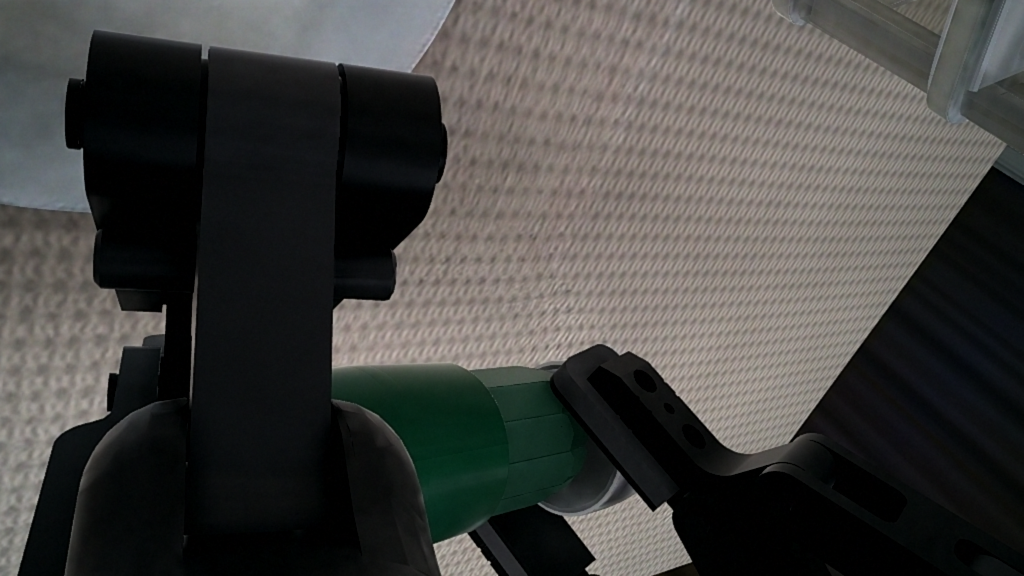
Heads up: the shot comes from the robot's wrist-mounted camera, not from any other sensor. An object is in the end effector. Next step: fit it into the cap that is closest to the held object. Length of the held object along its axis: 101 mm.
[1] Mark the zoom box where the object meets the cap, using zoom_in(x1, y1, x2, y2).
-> zoom_in(360, 266, 670, 576)
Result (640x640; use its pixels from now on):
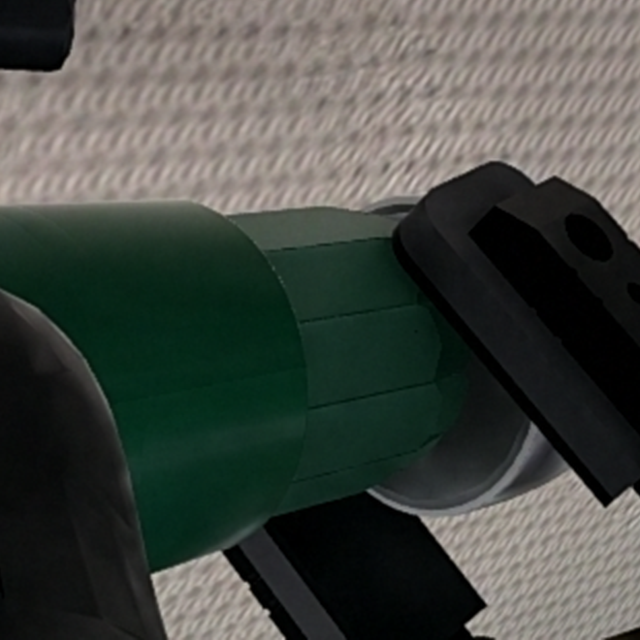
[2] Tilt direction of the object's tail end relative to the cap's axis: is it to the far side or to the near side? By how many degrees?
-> 0.2° to the near side
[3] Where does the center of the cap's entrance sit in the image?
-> (413, 356)
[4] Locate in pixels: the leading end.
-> (373, 339)
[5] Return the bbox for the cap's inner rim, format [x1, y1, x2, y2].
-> [308, 214, 529, 499]
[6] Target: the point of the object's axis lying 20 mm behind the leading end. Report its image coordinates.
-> (256, 360)
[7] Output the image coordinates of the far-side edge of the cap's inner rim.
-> (311, 375)
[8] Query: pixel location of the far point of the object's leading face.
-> (283, 357)
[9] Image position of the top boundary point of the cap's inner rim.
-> (384, 215)
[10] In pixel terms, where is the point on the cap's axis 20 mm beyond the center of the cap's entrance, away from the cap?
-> (300, 379)
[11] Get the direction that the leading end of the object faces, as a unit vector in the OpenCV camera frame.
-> [0.67, 0.00, 0.74]
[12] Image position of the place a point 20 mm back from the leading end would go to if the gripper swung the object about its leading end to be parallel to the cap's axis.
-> (255, 361)
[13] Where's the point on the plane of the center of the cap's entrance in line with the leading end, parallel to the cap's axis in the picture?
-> (408, 332)
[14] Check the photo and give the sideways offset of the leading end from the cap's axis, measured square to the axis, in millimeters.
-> 2.8
